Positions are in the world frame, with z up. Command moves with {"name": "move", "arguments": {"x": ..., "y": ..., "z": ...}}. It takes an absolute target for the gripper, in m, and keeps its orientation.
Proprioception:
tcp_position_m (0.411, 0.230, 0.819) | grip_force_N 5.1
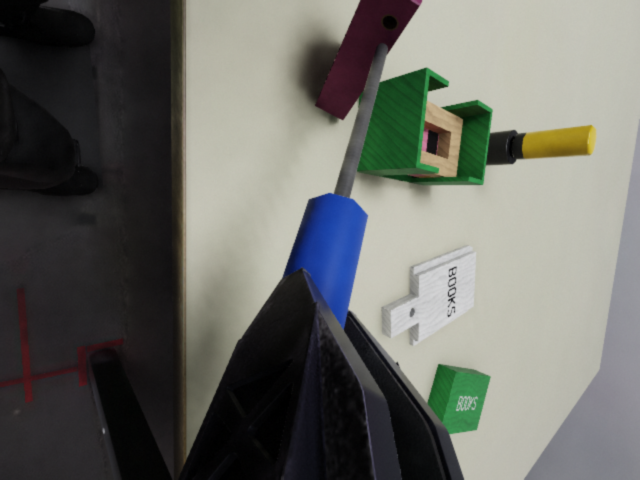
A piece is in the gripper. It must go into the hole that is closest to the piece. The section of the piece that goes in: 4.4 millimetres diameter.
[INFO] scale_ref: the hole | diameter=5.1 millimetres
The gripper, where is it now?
(0.411, 0.230, 0.819)
